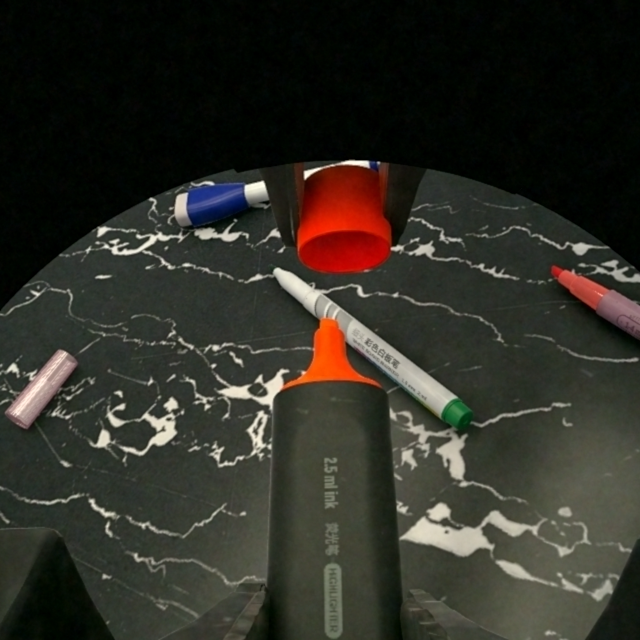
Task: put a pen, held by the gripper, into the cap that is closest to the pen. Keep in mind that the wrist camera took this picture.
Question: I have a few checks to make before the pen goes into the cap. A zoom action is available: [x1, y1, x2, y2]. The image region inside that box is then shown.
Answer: [200, 190, 490, 480]
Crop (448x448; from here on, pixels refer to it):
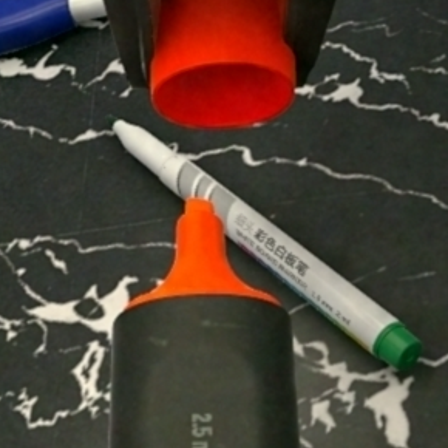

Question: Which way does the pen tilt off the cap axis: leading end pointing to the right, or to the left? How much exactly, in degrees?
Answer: 1 deg left

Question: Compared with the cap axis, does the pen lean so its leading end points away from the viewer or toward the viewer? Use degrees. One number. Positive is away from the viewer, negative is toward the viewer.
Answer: 1

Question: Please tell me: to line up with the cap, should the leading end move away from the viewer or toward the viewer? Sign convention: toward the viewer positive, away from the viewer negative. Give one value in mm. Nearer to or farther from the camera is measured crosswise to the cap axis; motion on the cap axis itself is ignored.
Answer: -2.2

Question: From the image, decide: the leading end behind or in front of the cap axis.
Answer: in front

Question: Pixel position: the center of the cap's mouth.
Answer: [223, 96]

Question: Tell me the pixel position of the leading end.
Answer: [199, 197]

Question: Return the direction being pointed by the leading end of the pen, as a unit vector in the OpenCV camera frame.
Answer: [0.00, -0.73, 0.68]

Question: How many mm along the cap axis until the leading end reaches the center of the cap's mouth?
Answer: 27.4 mm

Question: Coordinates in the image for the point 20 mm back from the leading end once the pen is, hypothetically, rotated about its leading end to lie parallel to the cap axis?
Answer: [199, 291]

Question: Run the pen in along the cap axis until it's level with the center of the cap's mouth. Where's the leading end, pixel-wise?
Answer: [199, 87]
